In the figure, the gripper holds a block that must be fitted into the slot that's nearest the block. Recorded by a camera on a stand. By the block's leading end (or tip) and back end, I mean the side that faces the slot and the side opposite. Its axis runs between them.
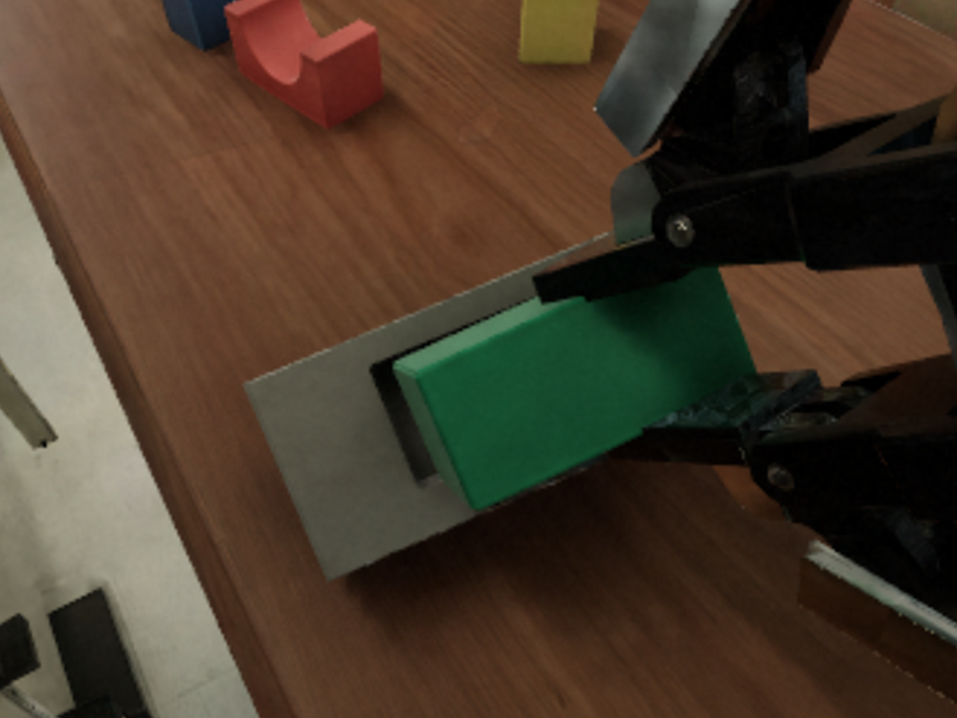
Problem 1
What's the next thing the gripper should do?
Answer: Swing the block's back end 4 degrees up in the image, pivoting on its leading end. Move the block 2.1 mm down in the image and 3.3 mm closer to the camera. Then push it straight in.
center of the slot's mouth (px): (520, 375)
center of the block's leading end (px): (540, 366)
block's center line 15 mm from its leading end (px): (564, 370)
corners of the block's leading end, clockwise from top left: (389, 363), (638, 249), (684, 368), (441, 482)
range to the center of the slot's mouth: 18.2 cm
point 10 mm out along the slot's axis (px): (533, 375)
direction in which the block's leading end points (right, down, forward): [-0.12, -0.10, 0.99]
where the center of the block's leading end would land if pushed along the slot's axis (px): (535, 366)
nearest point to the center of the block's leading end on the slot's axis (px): (525, 375)
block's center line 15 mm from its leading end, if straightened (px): (562, 365)
